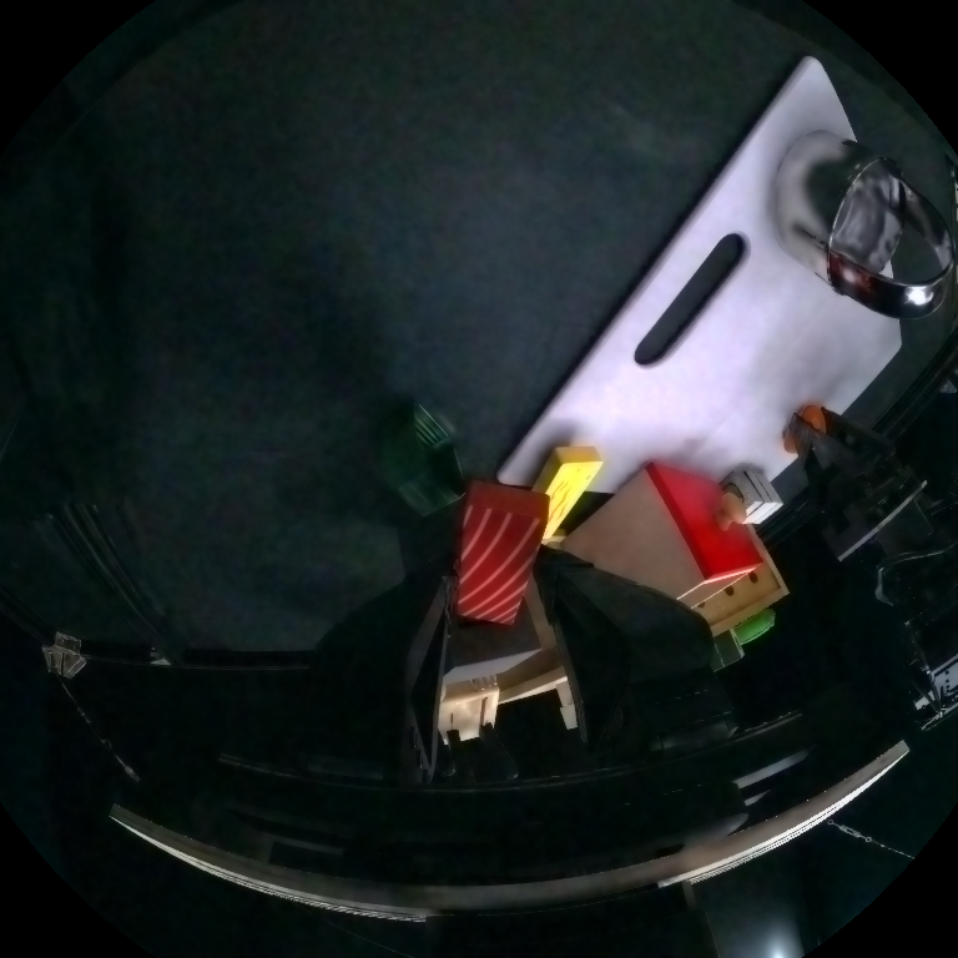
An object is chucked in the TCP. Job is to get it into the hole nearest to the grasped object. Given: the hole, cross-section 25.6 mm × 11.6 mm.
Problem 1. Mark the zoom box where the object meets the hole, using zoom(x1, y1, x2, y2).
zoom(390, 400, 660, 670)
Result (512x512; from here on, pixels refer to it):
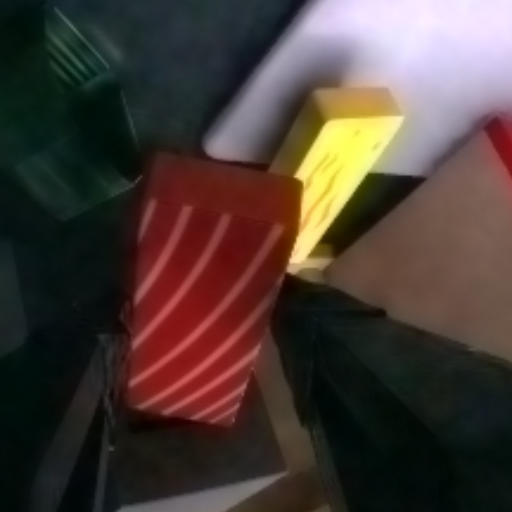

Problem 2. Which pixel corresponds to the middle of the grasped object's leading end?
(182, 397)

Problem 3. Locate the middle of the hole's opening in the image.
(175, 403)

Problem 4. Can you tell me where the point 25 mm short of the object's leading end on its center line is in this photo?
(193, 347)

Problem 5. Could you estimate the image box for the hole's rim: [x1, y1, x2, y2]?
[118, 374, 229, 434]

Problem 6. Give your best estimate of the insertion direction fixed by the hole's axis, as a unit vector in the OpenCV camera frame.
[-0.31, 0.62, 0.72]

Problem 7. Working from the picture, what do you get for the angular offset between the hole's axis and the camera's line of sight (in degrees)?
28

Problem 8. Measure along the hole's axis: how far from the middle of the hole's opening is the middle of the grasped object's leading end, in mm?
4 mm

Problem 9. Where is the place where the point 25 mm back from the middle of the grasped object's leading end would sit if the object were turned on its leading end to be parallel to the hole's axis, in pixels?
(222, 354)

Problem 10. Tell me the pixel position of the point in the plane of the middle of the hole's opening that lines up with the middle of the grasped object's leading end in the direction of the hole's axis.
(177, 403)

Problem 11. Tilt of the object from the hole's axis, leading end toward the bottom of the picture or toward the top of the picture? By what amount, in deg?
3 degrees down

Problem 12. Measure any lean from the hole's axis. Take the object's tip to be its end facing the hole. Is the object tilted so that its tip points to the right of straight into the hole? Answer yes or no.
yes

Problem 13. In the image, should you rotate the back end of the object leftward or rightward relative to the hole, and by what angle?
Rightward, 14°

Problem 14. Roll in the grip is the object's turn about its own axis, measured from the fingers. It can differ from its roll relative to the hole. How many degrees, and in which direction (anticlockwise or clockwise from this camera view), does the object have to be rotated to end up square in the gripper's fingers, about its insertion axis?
13°, anticlockwise

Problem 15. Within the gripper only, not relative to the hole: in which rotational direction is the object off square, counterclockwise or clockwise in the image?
Clockwise

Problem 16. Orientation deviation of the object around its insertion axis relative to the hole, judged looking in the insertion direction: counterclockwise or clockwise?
clockwise

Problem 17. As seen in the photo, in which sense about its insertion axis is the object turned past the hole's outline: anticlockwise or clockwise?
clockwise

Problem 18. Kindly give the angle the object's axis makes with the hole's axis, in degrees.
14
